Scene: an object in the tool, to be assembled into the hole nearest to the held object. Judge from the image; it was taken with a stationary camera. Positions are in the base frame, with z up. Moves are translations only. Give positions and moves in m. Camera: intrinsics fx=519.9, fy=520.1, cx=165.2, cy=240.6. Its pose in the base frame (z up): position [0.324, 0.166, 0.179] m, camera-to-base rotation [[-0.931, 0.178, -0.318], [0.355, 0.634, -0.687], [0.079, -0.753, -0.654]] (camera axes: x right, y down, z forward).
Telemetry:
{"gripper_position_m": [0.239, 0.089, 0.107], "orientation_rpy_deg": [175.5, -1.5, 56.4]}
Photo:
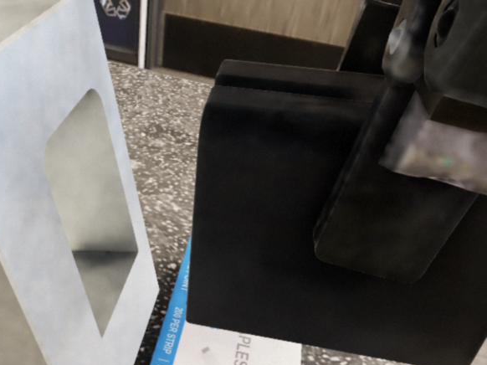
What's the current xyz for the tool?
[0.239, 0.089, 0.107]

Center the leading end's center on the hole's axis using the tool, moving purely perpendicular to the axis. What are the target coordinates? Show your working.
Now at [0.239, 0.089, 0.107]
Move by [0.000, 0.002, -0.005]
x: 0.239 + 0.000 = 0.239
y: 0.089 + 0.002 = 0.091
z: 0.107 - 0.005 = 0.102
Answer: [0.239, 0.091, 0.102]
